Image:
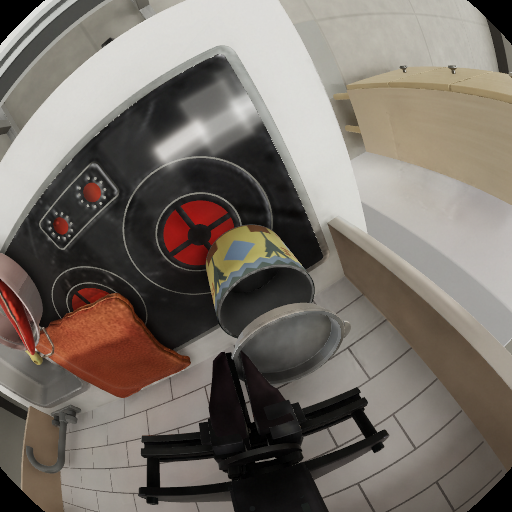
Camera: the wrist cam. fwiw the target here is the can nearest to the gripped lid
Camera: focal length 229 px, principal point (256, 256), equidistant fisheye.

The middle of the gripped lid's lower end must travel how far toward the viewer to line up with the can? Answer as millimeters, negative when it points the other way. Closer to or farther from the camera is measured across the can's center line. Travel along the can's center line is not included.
7
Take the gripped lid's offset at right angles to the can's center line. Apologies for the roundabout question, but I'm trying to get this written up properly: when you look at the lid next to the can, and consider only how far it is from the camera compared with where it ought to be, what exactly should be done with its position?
Move it closer to the camera
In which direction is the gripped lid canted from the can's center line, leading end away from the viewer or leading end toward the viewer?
Away
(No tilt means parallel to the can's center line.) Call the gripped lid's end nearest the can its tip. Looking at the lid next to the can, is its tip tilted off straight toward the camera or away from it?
Its tip is tilted off away from the camera.
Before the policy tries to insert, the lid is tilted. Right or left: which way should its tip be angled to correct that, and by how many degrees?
Left, 2 degrees
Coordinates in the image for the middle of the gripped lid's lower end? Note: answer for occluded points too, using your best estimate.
(285, 341)
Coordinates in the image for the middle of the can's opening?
(268, 307)
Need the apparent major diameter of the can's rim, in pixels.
97
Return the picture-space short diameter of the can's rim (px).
63
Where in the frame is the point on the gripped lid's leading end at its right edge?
(331, 319)
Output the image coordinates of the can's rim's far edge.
(280, 331)
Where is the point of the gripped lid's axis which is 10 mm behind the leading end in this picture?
(291, 355)
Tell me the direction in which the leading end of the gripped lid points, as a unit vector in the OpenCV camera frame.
[-0.24, -0.47, 0.85]
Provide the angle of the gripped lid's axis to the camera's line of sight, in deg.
55
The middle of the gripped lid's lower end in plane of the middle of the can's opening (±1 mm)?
No
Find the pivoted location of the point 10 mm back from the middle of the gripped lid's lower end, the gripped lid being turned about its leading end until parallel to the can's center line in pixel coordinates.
(292, 355)
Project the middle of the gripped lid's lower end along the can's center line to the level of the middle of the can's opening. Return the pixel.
(271, 313)
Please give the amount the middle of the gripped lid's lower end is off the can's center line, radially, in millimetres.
7
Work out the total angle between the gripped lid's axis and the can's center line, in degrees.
5
